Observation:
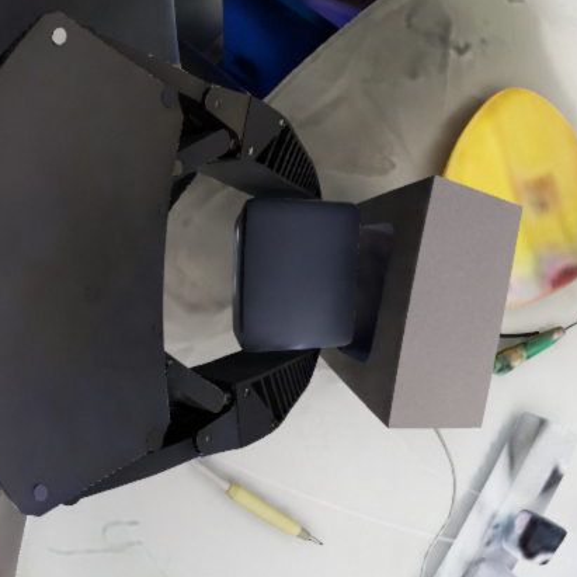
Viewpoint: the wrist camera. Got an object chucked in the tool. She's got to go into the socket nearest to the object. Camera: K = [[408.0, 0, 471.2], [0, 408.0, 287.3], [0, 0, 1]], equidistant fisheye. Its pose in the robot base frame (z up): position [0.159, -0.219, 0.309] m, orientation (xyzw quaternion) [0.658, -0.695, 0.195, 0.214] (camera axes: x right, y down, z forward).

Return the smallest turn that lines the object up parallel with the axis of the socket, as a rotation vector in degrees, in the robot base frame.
[-3, 1, -9]
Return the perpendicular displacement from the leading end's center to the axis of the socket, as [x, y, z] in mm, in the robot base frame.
[-5.4, 1.3, -0.5]
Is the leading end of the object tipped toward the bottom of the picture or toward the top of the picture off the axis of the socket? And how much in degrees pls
Up, 9°
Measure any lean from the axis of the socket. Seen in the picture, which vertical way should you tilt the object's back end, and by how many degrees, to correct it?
Up, 9°
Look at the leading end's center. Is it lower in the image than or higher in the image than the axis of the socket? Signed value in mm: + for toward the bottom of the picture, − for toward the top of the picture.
-6
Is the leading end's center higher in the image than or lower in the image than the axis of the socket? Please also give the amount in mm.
Higher, 6 mm
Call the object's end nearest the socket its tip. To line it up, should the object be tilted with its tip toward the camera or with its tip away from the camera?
Tilt it 4° with its tip toward the camera.
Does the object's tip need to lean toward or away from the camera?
It needs to lean toward the camera.
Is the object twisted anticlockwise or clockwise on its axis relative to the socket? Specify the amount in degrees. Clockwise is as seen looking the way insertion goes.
Clockwise, 1°
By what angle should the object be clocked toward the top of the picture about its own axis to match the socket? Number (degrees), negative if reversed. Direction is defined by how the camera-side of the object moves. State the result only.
+1
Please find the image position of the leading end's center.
(339, 274)
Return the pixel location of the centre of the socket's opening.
(360, 290)
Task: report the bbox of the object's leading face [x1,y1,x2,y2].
[321, 201, 364, 354]
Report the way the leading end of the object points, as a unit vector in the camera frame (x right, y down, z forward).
[0.80, 0.01, 0.60]
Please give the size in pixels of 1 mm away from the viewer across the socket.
0.7
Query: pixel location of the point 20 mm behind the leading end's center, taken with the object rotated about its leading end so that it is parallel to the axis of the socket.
(297, 266)
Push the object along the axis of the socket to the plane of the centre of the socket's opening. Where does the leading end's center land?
(362, 279)
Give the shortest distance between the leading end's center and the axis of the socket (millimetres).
6 mm
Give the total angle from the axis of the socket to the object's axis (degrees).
10°
